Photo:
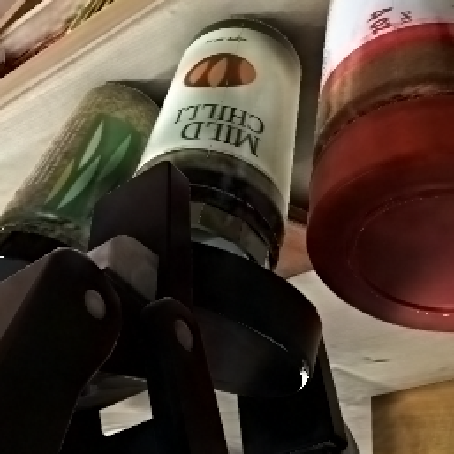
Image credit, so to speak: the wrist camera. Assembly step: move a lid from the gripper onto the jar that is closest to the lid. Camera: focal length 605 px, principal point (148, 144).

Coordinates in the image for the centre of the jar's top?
(188, 276)
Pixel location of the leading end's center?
(209, 298)
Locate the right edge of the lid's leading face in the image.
(318, 337)
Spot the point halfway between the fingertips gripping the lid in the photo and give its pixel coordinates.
(212, 247)
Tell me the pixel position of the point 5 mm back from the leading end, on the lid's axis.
(203, 319)
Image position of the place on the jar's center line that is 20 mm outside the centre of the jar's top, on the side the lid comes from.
(172, 338)
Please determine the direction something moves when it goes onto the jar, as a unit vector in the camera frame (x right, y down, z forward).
[0.25, -0.62, 0.74]
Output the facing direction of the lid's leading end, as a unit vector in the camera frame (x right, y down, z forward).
[0.34, -0.74, 0.57]
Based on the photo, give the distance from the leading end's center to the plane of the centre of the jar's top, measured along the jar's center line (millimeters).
21.8
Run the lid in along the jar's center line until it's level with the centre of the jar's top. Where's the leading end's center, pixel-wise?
(225, 228)
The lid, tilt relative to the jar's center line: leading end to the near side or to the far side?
near side
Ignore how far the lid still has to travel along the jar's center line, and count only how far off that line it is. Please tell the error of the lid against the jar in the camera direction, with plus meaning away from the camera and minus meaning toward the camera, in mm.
-22.7 mm
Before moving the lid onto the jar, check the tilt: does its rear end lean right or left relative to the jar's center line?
left
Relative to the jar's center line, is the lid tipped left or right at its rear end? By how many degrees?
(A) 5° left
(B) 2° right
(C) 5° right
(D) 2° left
A
